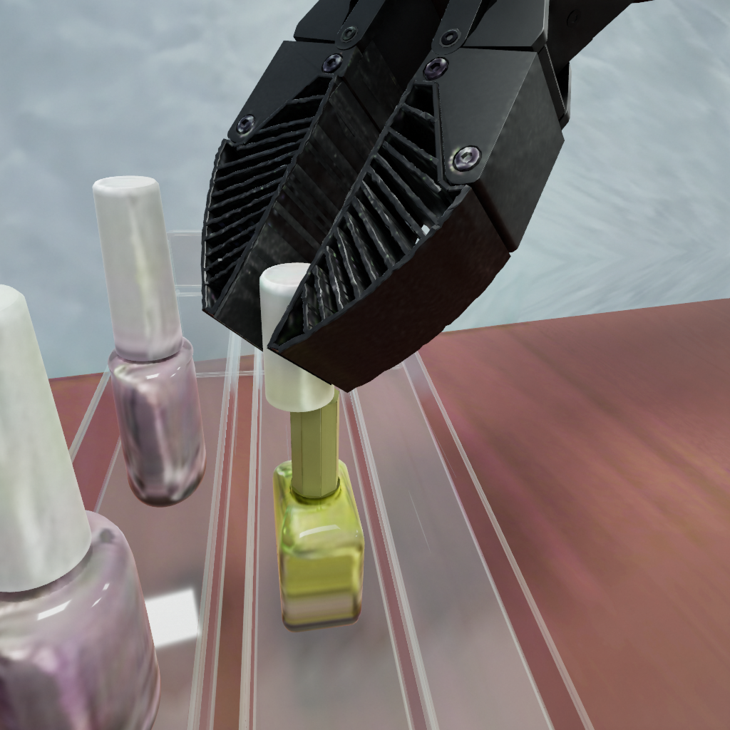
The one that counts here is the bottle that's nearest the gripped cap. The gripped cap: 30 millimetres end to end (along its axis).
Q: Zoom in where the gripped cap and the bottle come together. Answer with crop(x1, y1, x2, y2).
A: crop(180, 260, 390, 470)
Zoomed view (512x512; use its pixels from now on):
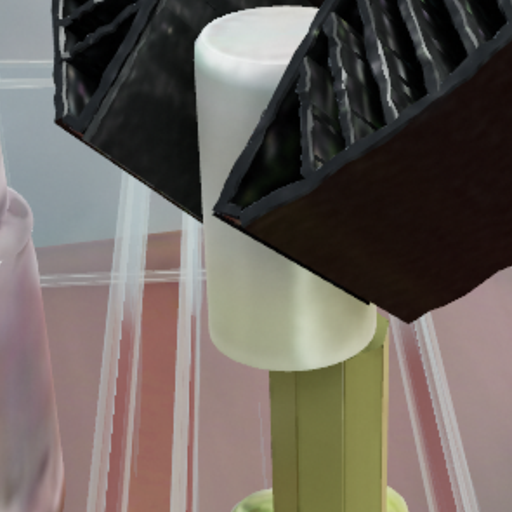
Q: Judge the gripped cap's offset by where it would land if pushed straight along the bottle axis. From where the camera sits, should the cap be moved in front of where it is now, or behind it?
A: behind
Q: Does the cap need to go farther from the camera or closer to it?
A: Farther from the camera, by 2.0 mm.
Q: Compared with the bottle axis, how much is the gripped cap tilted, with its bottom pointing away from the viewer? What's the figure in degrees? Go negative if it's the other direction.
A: 0
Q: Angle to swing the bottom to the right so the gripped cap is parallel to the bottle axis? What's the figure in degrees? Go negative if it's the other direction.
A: -1
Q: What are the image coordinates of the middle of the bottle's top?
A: [329, 328]
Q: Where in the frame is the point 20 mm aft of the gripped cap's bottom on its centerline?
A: [287, 137]
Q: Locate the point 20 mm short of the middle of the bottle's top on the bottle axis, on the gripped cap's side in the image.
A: [328, 144]
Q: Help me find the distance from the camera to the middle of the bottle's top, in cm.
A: 15.2 cm
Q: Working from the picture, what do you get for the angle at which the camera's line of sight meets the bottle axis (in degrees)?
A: 59
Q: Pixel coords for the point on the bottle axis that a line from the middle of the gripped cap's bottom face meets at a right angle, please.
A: [329, 314]
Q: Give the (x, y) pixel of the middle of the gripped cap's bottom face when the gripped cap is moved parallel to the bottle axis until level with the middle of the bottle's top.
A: [293, 339]
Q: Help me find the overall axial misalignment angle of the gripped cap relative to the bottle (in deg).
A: 1
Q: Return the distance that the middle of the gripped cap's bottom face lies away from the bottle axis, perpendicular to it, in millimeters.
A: 4.1
